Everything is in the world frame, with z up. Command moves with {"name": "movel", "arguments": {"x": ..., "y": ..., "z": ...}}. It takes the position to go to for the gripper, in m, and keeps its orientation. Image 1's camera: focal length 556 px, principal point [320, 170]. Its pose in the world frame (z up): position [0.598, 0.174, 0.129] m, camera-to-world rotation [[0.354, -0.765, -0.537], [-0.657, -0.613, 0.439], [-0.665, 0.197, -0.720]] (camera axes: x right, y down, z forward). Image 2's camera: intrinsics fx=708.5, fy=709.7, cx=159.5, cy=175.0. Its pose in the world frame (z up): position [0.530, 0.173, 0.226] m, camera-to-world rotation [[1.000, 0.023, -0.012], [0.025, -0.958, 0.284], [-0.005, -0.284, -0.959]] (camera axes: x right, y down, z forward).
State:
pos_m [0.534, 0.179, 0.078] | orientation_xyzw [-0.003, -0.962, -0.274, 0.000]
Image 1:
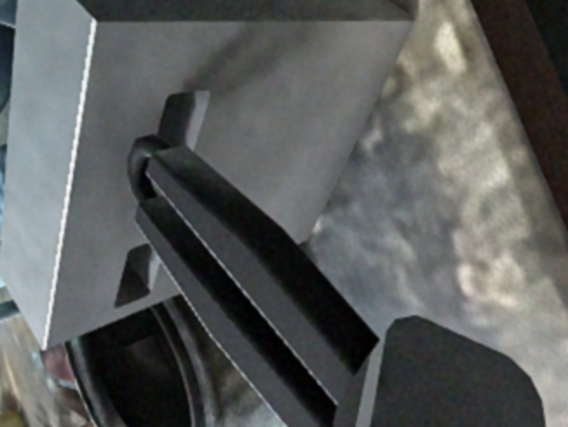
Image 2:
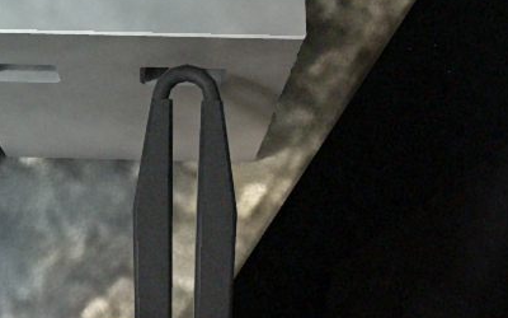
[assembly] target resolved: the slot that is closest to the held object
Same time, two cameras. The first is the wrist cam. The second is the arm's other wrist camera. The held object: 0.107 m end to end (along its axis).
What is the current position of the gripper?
[0.534, 0.179, 0.078]

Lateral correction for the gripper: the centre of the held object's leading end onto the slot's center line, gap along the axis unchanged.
{"name": "movel", "arguments": {"x": 0.533, "y": 0.179, "z": 0.067}}

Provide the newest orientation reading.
[-0.003, -0.962, -0.274, 0.000]
